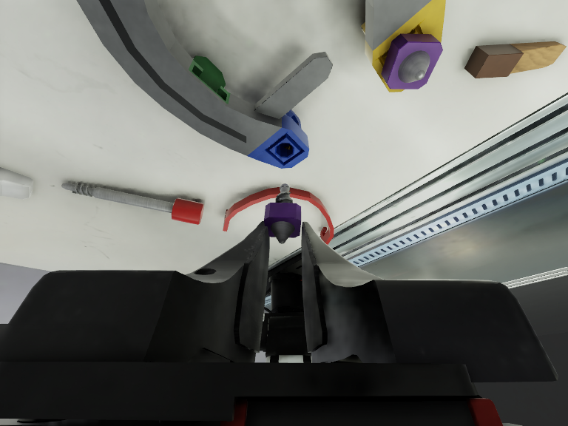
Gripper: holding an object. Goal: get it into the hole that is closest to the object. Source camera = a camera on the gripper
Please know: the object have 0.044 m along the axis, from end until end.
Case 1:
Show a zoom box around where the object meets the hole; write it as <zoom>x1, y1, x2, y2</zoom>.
<zoom>210, 110, 340, 240</zoom>
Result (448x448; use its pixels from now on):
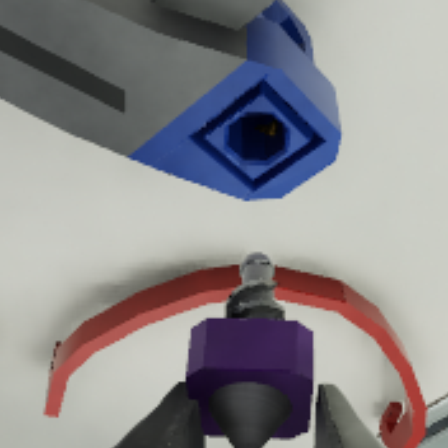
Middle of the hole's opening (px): (257, 139)
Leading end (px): (257, 260)
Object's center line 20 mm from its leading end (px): (253, 341)
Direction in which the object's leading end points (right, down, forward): [0.04, -0.79, 0.61]
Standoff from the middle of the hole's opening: 25.2 mm
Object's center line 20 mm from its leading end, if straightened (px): (261, 342)
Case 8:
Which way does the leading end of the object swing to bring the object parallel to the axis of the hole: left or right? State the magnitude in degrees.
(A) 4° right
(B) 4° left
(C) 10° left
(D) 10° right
B
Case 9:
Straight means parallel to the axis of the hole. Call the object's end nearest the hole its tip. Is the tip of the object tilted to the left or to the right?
The tip is tilted to the right.
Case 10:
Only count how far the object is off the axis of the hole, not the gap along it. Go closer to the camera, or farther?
Closer.
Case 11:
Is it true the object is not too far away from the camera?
No
